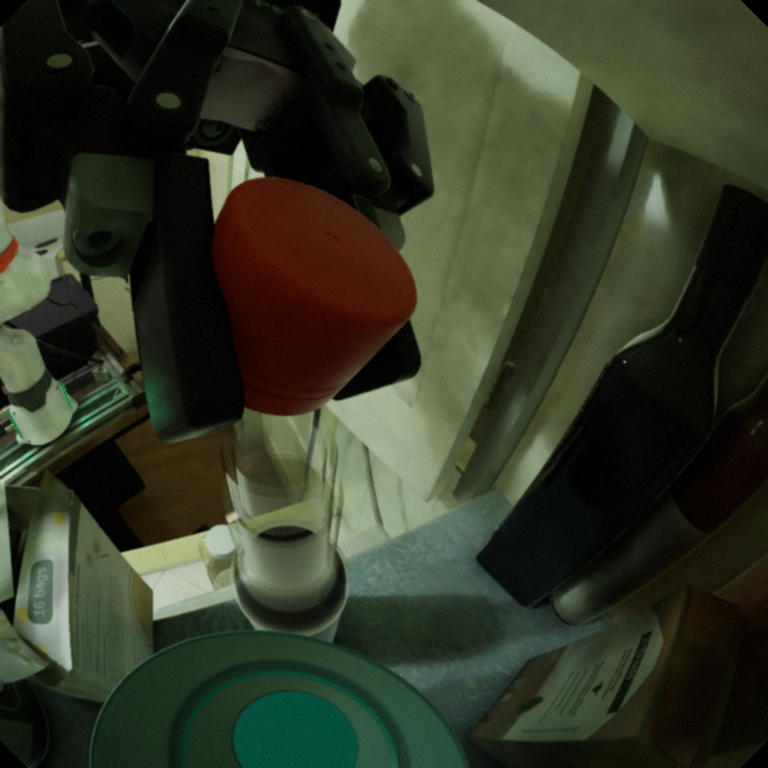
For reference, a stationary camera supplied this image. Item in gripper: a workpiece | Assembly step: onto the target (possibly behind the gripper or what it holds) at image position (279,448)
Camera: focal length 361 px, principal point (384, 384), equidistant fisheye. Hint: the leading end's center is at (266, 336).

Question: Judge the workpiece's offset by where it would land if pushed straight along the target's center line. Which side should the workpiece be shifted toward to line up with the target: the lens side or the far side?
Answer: the lens side
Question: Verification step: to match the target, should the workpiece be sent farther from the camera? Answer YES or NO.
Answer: NO
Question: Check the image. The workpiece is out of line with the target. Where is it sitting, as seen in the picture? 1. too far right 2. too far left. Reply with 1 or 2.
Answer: 2
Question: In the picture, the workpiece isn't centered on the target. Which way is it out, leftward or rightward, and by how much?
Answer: Leftward, 2 mm
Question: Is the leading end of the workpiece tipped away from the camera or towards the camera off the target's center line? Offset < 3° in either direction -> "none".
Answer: away
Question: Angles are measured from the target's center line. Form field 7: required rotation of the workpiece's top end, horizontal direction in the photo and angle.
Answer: Left, 23°
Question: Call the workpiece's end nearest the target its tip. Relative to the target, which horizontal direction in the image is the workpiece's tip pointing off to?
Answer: Left
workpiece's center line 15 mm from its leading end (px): (306, 274)
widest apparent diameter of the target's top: 118 px
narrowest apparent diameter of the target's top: 90 px
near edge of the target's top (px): (283, 498)
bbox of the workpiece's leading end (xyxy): [179, 273, 343, 416]
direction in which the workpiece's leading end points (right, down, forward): [-0.59, 0.53, 0.61]
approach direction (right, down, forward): [-0.17, 0.78, 0.60]
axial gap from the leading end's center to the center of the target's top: 27 mm
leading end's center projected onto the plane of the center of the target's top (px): (270, 440)
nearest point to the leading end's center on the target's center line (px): (276, 343)
